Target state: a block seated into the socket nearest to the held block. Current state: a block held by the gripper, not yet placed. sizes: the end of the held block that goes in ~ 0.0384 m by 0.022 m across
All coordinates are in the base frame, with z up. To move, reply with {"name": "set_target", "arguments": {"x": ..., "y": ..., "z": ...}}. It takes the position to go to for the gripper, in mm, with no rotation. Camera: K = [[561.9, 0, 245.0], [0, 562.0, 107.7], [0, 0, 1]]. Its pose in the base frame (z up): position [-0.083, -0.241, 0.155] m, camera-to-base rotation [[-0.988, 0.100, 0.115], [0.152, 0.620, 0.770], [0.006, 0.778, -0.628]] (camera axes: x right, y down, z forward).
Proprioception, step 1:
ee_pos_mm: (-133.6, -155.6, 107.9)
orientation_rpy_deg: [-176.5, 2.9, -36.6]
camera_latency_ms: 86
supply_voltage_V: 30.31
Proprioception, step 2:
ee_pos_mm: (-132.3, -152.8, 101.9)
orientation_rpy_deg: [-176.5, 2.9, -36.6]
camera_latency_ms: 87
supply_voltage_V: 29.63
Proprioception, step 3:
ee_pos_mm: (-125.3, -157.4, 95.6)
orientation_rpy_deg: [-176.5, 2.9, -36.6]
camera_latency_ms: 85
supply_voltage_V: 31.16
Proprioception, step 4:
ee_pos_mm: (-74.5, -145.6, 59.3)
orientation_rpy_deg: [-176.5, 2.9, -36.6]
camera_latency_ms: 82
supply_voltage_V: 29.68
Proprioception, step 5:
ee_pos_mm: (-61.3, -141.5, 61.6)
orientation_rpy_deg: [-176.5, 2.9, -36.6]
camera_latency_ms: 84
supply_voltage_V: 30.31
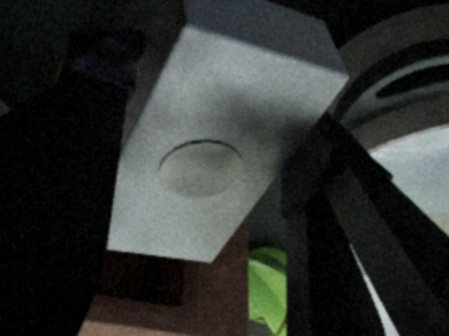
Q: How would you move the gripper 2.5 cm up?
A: {"name": "set_target", "arguments": {"x": -61.3, "y": -141.5, "z": 86.6}}

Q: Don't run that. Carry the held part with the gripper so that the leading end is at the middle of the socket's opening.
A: {"name": "set_target", "arguments": {"x": -50.2, "y": -128.5, "z": 65.1}}

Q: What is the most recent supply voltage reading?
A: 30.31 V
